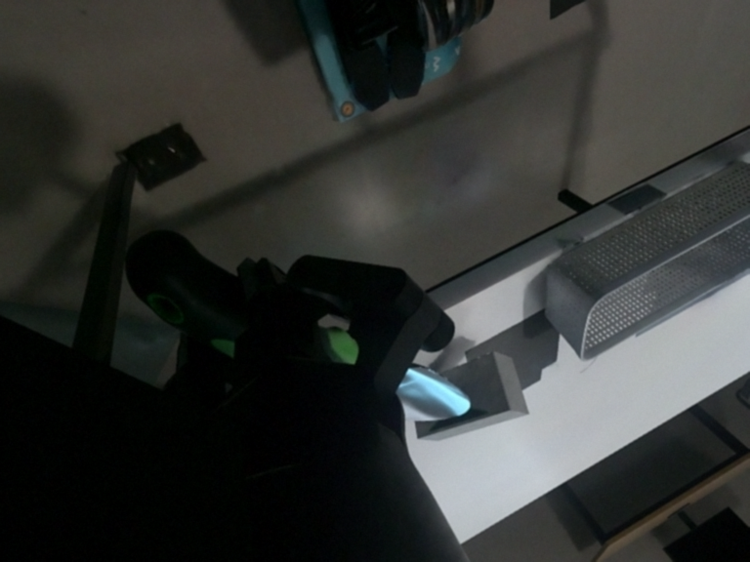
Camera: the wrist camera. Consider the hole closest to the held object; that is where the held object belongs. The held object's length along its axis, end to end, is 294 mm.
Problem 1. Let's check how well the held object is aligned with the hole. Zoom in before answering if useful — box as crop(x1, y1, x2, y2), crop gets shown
crop(250, 200, 570, 520)
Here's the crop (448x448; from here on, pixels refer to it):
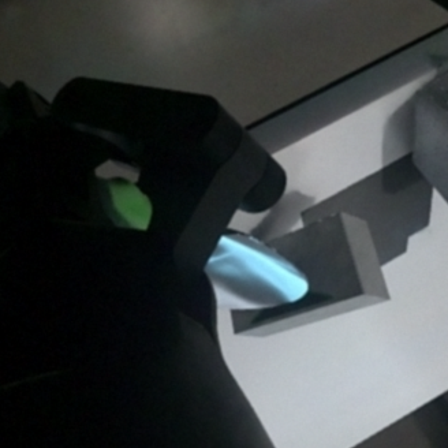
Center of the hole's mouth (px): (288, 304)
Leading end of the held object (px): (283, 302)
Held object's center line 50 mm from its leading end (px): (248, 282)
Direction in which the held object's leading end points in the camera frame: [0.54, 0.46, 0.71]
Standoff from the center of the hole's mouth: 8.1 mm
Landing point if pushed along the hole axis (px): (291, 303)
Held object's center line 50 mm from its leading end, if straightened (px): (233, 294)

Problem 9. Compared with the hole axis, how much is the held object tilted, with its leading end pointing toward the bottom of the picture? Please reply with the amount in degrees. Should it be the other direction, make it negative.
9

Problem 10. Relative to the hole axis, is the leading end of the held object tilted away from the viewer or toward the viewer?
Away

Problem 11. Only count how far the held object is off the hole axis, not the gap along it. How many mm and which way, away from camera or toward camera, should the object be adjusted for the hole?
2.1 mm away from the camera.

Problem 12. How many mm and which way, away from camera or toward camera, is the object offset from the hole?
2.1 mm toward the camera.
